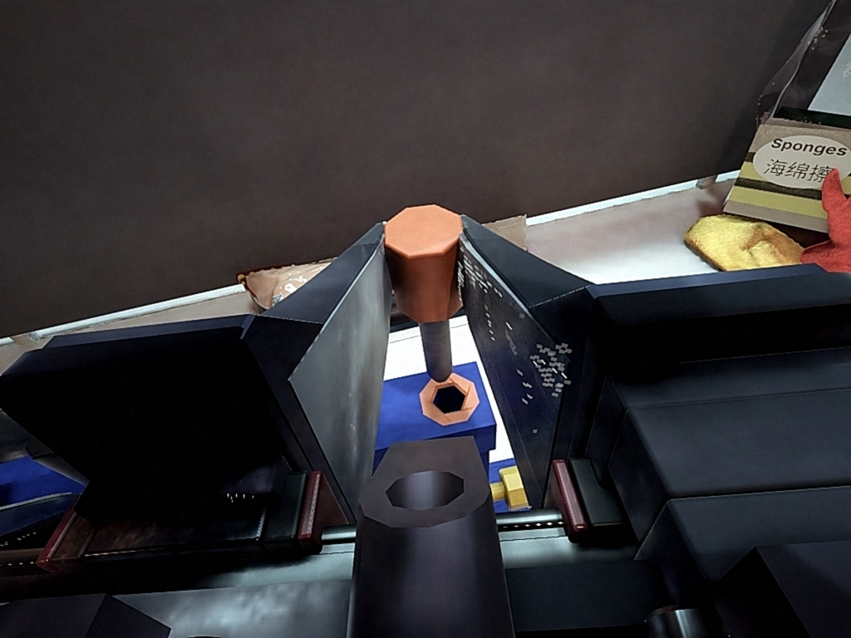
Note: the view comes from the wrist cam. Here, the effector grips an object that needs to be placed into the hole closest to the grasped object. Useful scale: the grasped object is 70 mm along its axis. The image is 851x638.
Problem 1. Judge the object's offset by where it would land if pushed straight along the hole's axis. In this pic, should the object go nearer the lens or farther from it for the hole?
Nearer
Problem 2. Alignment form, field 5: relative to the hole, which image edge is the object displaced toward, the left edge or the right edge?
Left edge
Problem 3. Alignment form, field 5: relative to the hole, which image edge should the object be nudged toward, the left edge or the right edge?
Right edge
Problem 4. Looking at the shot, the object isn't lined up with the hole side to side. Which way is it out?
Left
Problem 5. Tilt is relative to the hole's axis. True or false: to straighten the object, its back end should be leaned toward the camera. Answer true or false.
false
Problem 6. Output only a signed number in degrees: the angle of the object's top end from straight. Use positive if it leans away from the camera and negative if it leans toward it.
-3.0
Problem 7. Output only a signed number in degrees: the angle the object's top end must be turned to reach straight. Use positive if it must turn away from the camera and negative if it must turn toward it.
3.0
